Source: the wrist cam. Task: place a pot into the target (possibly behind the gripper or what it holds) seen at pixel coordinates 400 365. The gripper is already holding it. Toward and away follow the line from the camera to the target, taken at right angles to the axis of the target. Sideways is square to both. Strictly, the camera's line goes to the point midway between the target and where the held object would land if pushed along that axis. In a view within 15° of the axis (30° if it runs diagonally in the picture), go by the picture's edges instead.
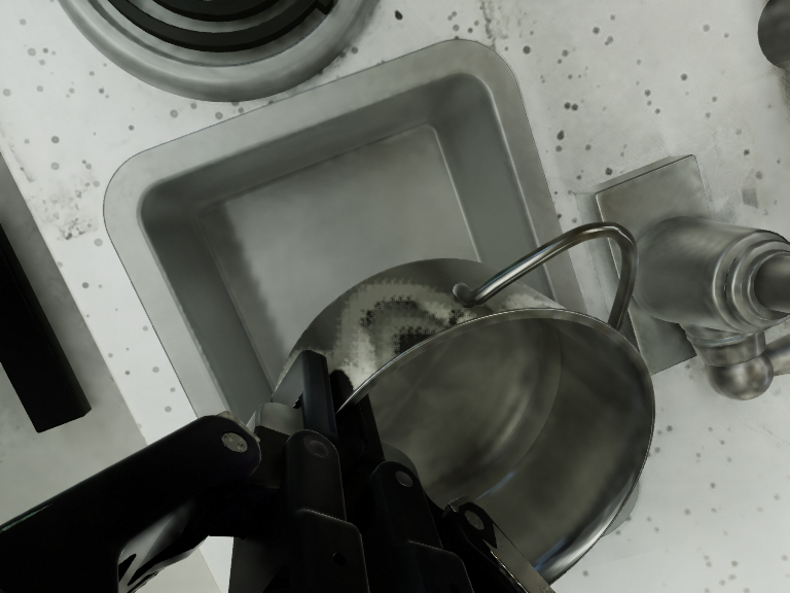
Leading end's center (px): (413, 387)
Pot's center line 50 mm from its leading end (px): (471, 470)
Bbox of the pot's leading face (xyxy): [286, 267, 525, 489]
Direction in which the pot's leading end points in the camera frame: [-0.35, -0.41, 0.84]
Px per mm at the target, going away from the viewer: 2.1
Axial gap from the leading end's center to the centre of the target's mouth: 34 mm
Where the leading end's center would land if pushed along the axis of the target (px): (401, 364)
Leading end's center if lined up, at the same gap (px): (413, 388)
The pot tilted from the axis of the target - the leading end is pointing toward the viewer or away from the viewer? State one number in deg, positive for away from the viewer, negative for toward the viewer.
-20
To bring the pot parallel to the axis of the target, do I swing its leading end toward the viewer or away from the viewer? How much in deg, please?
Away, 20°
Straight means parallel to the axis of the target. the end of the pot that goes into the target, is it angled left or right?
left
